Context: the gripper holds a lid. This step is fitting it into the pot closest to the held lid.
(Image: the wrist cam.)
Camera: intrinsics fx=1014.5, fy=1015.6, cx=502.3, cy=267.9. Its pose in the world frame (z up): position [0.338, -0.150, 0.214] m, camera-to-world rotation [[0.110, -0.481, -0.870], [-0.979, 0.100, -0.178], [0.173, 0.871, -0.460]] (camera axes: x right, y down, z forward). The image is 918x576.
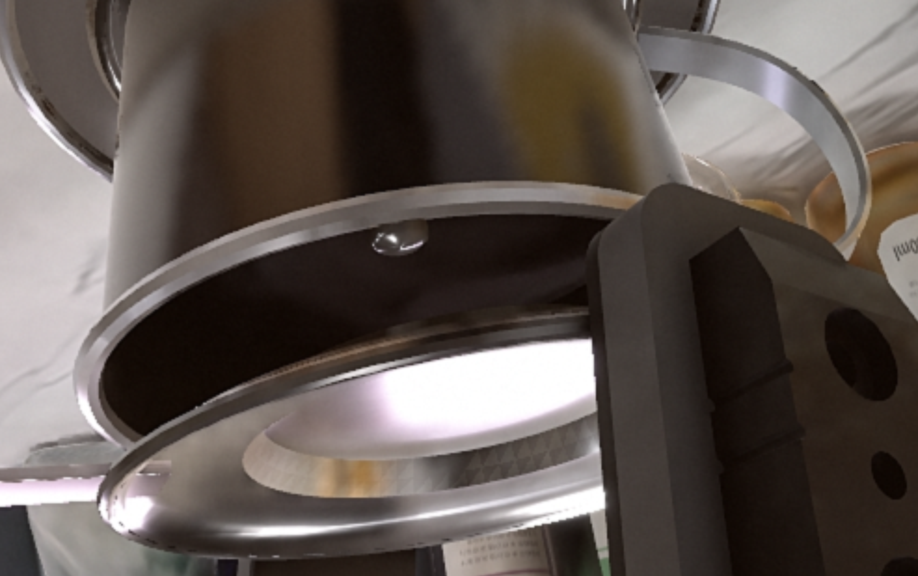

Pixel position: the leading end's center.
(460, 382)

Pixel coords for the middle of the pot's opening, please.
(430, 380)

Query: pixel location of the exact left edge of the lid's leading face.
(252, 420)

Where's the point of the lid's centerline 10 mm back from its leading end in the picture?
(476, 474)

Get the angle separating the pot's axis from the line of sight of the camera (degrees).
68°

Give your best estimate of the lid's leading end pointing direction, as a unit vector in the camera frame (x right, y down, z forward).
[-0.19, -0.89, 0.41]

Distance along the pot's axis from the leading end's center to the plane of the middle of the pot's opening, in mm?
3.5 mm

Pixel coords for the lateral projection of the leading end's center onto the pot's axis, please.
(434, 409)

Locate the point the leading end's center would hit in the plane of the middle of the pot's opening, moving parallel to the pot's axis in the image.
(455, 353)

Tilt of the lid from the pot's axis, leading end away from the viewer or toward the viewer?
Toward

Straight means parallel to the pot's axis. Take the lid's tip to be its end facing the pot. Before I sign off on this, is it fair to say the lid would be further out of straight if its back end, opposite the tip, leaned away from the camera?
Yes

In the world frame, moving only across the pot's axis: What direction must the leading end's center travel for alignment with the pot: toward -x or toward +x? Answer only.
-x

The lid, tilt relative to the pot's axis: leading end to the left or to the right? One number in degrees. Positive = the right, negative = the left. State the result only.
-1

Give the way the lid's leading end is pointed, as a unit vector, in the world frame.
[0.05, 0.02, -1.00]

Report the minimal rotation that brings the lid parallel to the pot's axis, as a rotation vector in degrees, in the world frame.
[-1, 3, 0]

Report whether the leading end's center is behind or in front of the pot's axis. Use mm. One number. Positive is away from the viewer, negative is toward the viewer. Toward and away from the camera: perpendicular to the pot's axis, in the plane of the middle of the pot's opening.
-6.7

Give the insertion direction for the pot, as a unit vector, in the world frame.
[0.00, 0.00, -1.00]

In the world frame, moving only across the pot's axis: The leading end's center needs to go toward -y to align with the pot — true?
No
